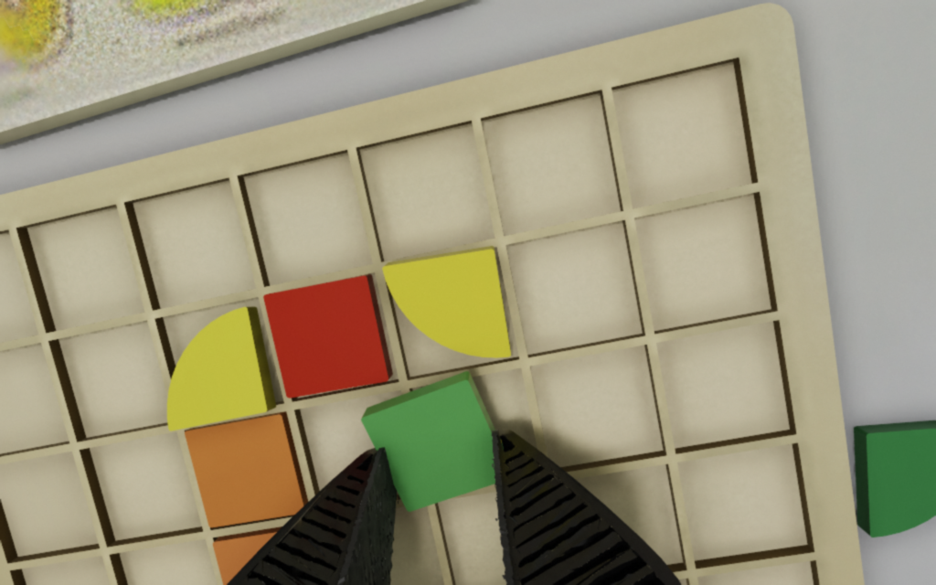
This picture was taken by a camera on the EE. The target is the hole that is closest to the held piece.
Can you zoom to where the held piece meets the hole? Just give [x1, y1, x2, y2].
[220, 215, 590, 585]
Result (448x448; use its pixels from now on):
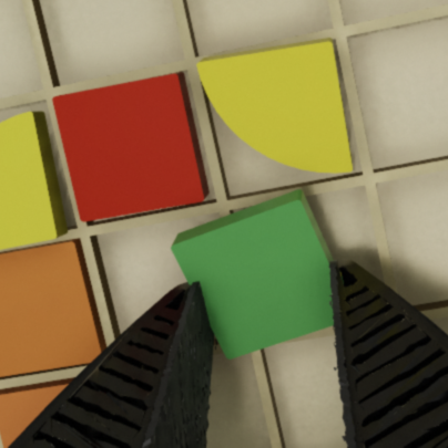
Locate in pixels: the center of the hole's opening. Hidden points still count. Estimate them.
x=310, y=263
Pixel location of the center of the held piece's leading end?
x=265, y=269
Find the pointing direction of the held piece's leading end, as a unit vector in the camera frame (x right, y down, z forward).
[0.06, -0.26, 0.96]
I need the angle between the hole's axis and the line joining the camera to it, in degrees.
21°
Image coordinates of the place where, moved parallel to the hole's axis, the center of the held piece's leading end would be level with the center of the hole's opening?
x=269, y=257
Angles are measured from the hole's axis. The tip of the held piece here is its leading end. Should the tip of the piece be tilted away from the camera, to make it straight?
Yes
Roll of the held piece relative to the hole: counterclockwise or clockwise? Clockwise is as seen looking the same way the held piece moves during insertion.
counterclockwise
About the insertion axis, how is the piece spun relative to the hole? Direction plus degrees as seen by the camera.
CCW 10°
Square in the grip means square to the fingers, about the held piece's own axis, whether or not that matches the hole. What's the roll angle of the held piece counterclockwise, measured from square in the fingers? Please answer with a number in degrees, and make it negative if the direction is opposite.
12
